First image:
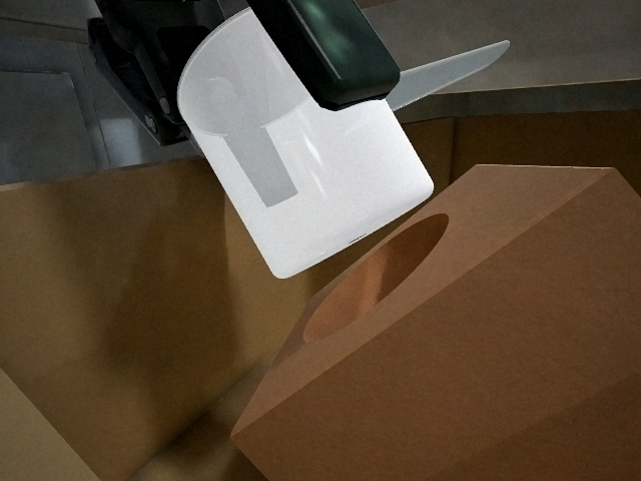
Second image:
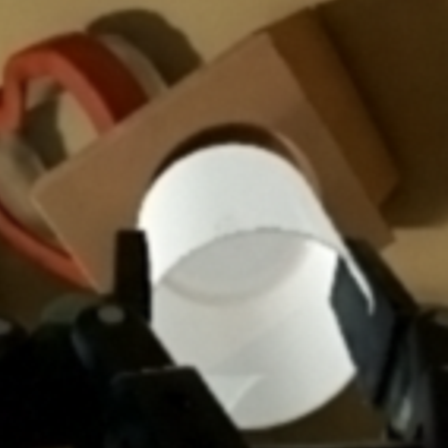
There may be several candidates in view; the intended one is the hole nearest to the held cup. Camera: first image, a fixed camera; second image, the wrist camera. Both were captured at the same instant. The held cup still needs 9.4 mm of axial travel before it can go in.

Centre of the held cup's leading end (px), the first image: (356, 239)
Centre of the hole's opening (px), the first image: (371, 274)
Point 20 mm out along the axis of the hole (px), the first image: (319, 216)
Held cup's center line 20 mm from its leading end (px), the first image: (317, 172)
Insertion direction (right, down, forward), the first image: [0.66, 0.75, 0.03]
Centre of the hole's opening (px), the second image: (235, 213)
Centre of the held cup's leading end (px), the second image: (227, 225)
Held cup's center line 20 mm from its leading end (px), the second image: (238, 265)
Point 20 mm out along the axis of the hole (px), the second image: (250, 230)
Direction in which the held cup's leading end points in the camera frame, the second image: [0.02, -0.36, 0.93]
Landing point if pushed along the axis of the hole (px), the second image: (221, 217)
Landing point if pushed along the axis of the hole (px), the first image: (381, 267)
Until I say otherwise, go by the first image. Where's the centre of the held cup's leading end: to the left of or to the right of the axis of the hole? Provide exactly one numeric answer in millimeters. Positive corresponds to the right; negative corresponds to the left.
3
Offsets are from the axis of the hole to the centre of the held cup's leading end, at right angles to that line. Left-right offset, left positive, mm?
-3 mm
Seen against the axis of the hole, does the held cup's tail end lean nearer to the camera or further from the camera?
Further
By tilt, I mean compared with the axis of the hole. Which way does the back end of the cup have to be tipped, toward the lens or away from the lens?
Toward the lens
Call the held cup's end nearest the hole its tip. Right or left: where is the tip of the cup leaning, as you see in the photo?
left
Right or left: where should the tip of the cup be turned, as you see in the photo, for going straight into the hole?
right
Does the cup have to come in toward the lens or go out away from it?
out
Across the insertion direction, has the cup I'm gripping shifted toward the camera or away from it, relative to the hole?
It has shifted toward the camera.
